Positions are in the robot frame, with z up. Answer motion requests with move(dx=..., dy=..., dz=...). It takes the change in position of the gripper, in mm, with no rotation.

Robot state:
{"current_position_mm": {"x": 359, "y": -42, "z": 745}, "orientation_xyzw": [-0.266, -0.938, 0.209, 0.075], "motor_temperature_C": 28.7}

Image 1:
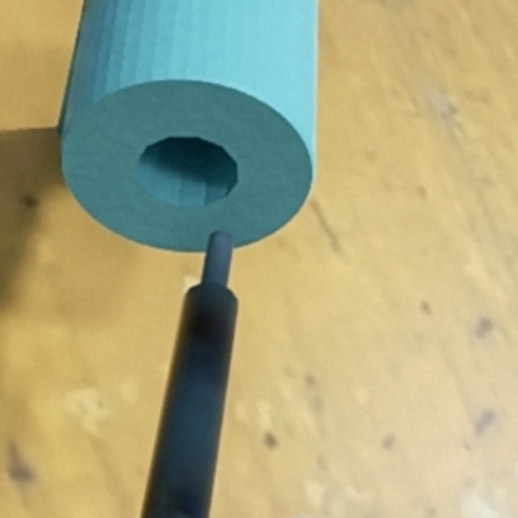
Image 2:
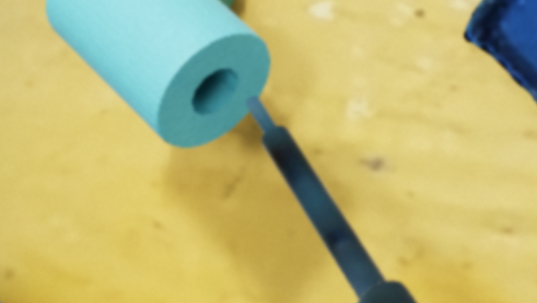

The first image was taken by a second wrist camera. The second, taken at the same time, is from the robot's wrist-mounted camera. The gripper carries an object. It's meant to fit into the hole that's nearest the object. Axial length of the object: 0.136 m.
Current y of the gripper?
-42
